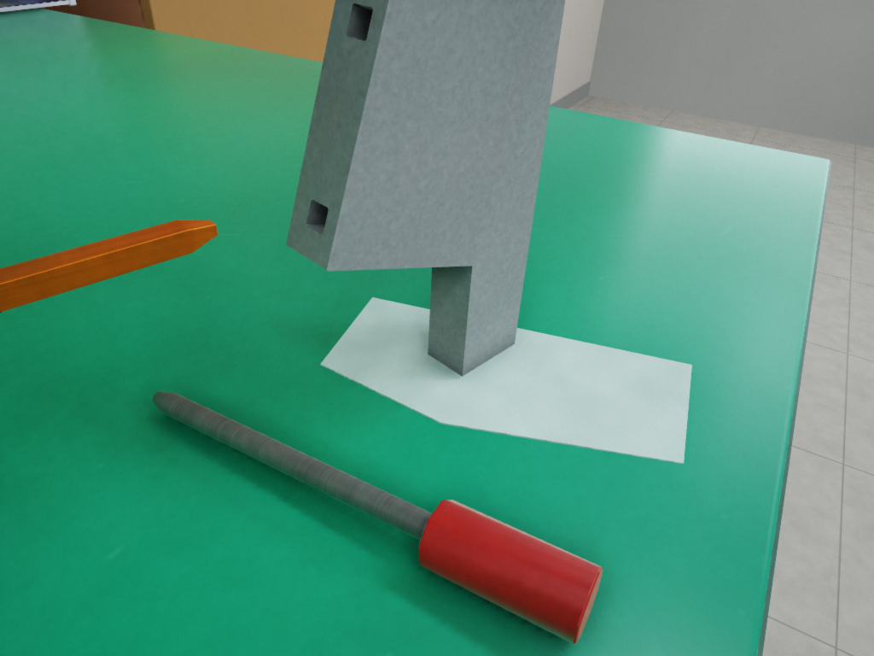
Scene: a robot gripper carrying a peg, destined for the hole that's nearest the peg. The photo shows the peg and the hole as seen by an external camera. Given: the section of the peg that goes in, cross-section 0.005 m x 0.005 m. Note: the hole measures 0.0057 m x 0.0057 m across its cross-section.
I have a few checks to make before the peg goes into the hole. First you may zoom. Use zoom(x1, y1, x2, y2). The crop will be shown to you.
zoom(20, 20, 410, 410)
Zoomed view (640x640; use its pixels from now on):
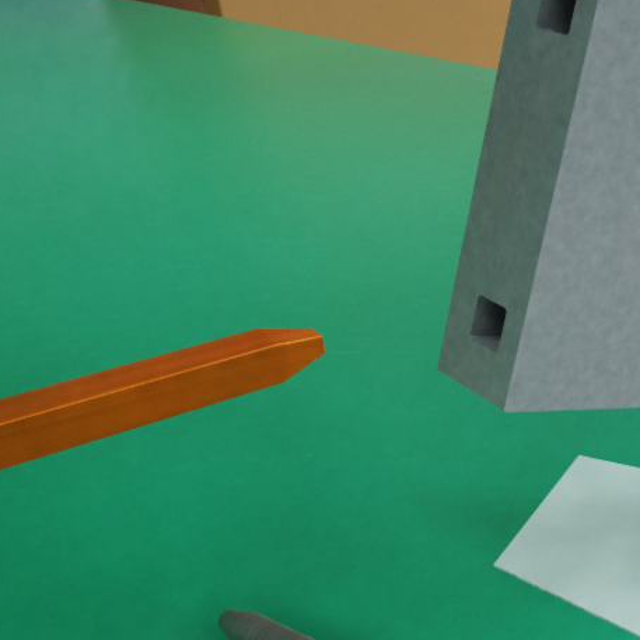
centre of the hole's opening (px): (488, 323)
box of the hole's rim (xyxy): [469, 294, 507, 353]

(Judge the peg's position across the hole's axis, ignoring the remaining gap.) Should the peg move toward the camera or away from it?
toward

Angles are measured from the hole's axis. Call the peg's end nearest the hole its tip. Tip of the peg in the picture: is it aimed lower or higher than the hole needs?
higher
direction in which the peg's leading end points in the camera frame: [0.74, -0.37, 0.57]
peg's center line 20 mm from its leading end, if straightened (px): (139, 336)

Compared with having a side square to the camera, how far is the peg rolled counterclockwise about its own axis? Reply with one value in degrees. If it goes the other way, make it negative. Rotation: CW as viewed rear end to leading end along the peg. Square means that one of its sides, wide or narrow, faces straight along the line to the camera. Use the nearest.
-27

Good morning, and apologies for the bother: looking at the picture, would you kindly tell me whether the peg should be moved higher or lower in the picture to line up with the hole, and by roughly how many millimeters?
Higher, by 3 mm

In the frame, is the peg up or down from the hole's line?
It's down from the line in the frame.
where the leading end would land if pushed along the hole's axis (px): (448, 344)
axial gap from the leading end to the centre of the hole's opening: 18 mm
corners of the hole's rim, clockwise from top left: (478, 294), (507, 309), (497, 353), (469, 337)
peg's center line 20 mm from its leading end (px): (141, 393)

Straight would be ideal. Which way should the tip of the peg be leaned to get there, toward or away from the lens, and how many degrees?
Away from the lens, 9°

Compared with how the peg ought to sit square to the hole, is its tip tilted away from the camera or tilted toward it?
Toward it
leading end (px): (320, 340)
